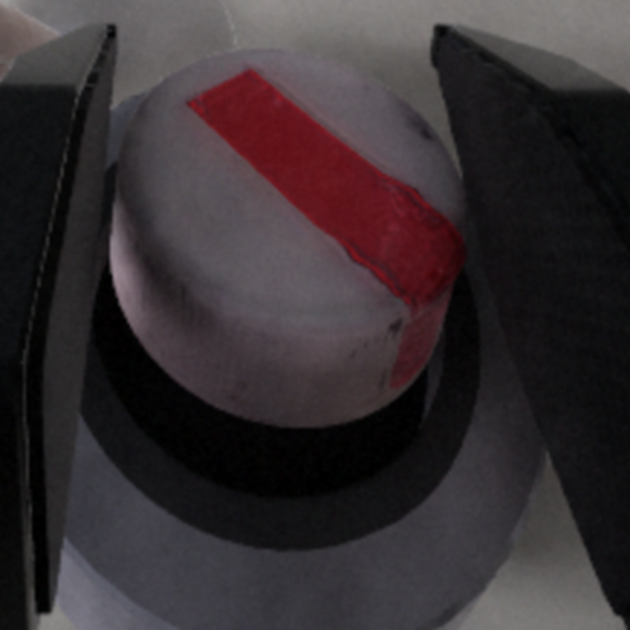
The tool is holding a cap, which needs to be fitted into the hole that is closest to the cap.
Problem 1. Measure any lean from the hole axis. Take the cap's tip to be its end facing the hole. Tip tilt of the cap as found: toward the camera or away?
As found, the tip is tilted 6° toward the camera.

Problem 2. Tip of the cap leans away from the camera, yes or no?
No

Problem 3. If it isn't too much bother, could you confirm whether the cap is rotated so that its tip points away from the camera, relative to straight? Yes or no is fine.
No

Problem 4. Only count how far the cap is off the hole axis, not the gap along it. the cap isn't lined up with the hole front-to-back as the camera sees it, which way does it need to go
forward, toward the camera
